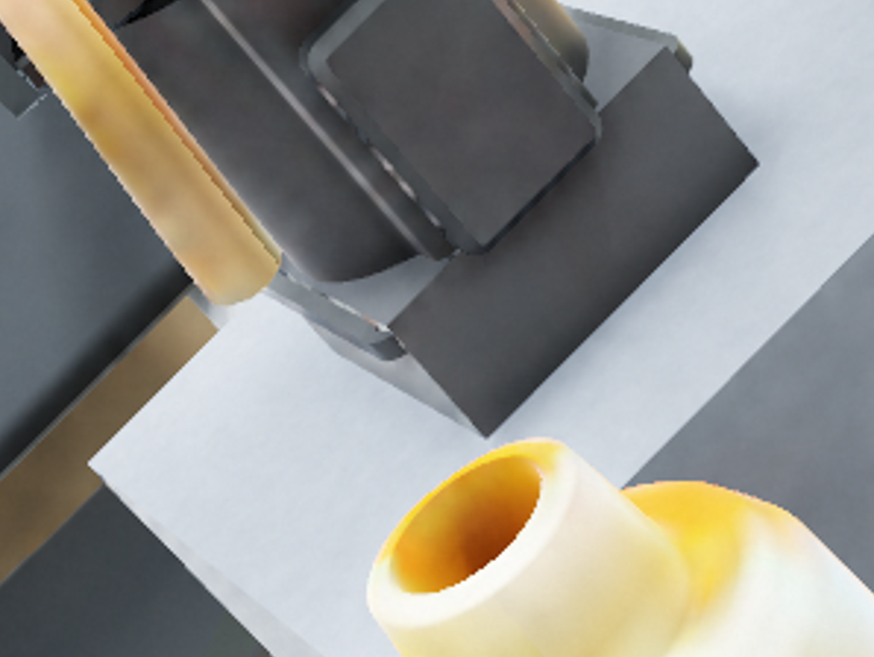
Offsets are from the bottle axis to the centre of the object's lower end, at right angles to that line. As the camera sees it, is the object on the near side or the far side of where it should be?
the far side

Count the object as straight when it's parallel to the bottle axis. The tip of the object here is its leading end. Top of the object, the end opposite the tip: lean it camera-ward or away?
Away

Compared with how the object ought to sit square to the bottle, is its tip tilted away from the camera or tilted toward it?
Away from the camera
